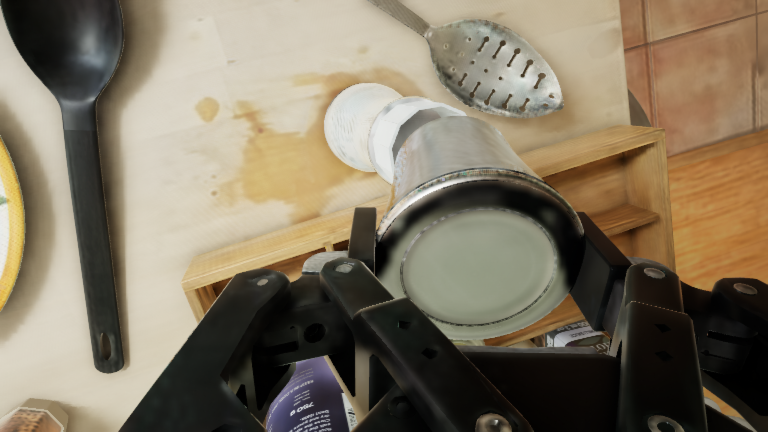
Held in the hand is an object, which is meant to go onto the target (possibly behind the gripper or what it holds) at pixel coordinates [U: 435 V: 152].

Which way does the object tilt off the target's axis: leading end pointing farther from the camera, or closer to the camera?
Farther
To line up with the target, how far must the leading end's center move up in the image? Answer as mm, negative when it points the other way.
+4.2
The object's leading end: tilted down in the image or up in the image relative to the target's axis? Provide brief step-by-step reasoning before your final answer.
Leading end at (453, 170)
50 mm back along its center line: (471, 247)
If it were straight, that would be at (509, 196)
The difference has a component of 62.9 px down in the image
At about 3.2 px/mm, that's 62.9 / 3.2 = 19.7 mm
Its back end leans asin(19.7 / 50) = 23° that way, so its leading end points up in the image
Answer: Up
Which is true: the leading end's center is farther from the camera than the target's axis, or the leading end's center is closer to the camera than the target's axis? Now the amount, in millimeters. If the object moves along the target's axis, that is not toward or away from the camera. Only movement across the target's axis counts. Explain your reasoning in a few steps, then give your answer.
Leading end at (453, 170), target at (435, 152)
Gap along the axis ≈ 17.1 mm
Pushed straight on, it lands at (439, 164)
Its miss has a component of 8.3 px farther from the camera
Scale that way ≈ 2.17 px/mm
Offset = 8.3 / 2.17 = 3.8 mm
Answer: 3.8 mm farther
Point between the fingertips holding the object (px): (463, 228)
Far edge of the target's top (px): (476, 169)
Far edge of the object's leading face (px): (502, 192)
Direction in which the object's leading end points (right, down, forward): [0.00, -0.57, 0.82]
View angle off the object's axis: 30°
